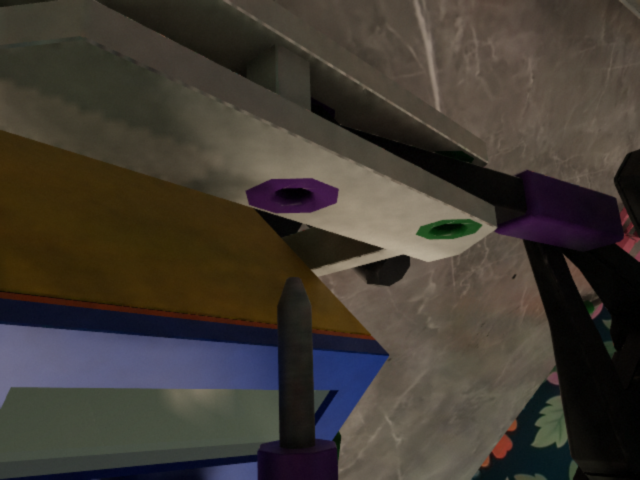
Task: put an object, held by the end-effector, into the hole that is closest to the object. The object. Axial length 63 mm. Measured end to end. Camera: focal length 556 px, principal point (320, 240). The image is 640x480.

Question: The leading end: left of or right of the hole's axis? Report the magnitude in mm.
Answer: 0 mm
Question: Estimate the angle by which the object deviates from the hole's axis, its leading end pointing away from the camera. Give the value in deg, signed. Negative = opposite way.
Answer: -7.9
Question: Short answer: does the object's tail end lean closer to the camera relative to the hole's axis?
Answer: no
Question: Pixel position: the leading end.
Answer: (293, 277)
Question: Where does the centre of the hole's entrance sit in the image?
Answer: (292, 197)
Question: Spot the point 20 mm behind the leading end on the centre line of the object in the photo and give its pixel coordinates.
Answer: (296, 394)
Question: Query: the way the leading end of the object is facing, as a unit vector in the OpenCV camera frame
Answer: [-0.03, -0.98, 0.17]
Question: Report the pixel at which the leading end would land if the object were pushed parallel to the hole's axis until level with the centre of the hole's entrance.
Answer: (292, 193)
